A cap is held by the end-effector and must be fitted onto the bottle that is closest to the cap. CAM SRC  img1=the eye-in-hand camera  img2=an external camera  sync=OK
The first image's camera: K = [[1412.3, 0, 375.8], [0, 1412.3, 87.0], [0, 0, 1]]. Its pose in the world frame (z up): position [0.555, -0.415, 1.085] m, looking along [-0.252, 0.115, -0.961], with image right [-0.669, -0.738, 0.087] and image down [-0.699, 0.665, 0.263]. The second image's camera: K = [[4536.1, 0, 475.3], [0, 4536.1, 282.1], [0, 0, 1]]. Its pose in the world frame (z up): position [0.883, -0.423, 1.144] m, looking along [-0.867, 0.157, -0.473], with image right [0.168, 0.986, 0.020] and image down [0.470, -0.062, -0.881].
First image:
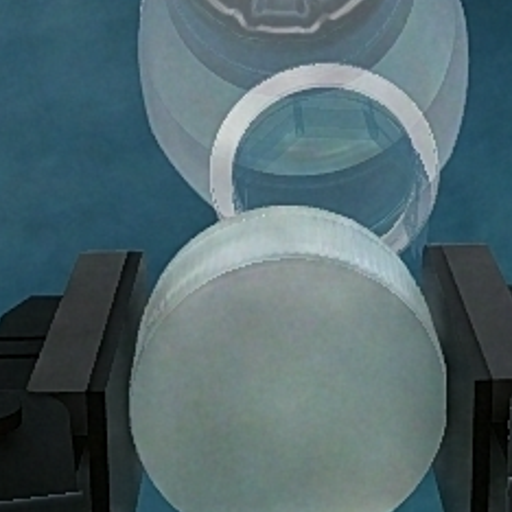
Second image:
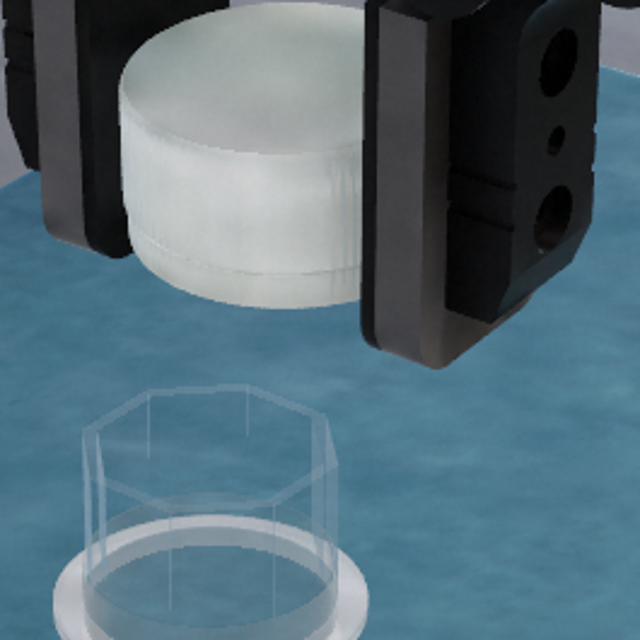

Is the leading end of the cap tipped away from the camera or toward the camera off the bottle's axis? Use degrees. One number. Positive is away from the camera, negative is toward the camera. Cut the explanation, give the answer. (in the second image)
2

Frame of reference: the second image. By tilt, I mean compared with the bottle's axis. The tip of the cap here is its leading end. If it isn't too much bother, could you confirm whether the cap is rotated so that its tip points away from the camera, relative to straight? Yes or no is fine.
Yes

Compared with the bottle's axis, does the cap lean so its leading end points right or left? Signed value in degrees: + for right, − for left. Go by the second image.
1

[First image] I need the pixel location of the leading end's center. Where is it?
(285, 339)

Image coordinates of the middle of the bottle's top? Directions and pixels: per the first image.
(332, 220)

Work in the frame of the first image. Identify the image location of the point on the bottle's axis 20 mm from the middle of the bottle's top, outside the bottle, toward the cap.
(342, 284)

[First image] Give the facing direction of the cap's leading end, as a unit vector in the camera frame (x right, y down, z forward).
[-0.09, -0.23, 0.97]

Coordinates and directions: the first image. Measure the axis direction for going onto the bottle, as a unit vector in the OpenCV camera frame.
[-0.09, -0.26, 0.96]

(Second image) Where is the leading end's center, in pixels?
(290, 228)

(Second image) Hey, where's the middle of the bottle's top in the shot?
(209, 447)

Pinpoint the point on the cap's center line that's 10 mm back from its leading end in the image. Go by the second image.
(287, 135)

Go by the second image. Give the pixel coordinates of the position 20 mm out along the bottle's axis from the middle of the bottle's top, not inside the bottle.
(207, 265)

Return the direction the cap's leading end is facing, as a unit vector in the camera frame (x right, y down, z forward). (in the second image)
[0.00, 0.86, 0.50]

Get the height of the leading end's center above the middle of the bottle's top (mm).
24.0

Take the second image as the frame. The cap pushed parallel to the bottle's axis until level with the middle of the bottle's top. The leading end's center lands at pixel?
(289, 446)

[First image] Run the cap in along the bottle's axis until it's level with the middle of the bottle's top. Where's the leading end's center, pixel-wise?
(280, 255)

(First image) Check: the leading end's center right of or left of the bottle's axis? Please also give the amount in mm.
6.8 mm left

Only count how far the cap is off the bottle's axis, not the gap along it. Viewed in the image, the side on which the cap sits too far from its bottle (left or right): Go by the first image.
Left
